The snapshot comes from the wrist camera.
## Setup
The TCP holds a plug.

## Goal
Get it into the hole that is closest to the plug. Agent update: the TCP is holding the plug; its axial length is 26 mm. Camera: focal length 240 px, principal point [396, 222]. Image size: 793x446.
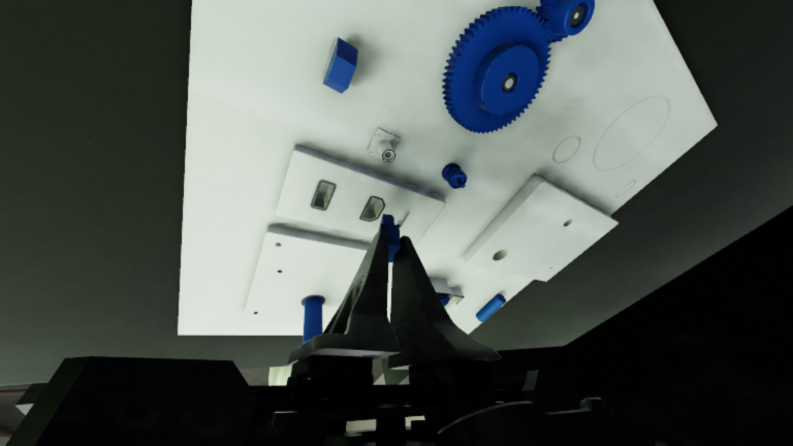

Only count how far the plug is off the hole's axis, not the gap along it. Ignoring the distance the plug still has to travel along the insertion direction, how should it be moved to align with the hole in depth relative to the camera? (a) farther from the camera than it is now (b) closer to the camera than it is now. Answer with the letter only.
b
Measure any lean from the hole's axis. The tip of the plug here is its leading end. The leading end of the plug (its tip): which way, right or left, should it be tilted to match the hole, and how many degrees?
Left, 12°
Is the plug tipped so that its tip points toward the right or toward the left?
Its tip points toward the right.
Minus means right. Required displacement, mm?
6.5 mm
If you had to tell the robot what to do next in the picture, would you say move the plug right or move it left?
I'd say move it left.
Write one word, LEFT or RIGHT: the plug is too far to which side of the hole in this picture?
RIGHT
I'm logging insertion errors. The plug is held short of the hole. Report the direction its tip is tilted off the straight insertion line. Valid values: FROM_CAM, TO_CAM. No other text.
TO_CAM
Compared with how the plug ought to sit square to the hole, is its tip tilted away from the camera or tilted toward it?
Toward it
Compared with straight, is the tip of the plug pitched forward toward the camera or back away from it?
The tip is pitched forward toward the camera.
